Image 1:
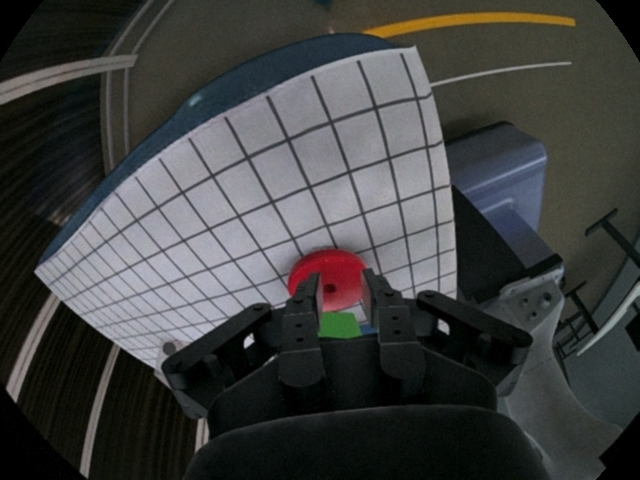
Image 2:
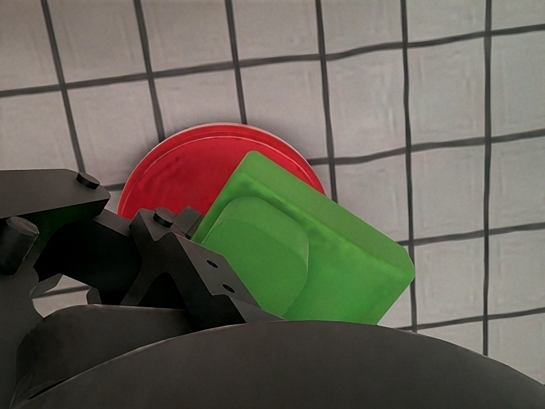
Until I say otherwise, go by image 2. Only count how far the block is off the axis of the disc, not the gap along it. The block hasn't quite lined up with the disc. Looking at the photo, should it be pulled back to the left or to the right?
It should be pulled back to the left.
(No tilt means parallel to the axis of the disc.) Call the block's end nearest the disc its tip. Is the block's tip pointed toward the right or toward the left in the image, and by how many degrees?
Toward the right, 8°
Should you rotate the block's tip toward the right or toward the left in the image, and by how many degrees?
Toward the left, 8°
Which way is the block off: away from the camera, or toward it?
toward
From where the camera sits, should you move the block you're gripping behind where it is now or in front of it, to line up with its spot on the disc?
Behind
